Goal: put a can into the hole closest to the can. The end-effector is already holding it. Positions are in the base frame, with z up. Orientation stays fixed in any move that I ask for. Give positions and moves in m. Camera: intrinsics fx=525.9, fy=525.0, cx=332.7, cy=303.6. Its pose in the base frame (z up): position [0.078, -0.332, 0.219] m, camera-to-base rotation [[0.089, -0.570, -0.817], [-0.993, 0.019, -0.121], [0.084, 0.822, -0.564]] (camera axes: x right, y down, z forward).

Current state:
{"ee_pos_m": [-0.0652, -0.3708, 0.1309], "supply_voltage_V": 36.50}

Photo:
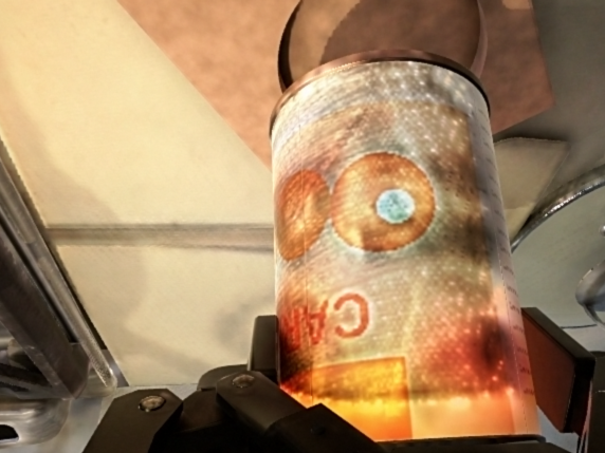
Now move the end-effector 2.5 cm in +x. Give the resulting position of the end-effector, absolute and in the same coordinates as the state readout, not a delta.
[-0.0402, -0.3708, 0.1309]

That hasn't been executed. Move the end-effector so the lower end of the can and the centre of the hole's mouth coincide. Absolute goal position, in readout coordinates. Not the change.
[-0.0636, -0.3771, 0.0955]
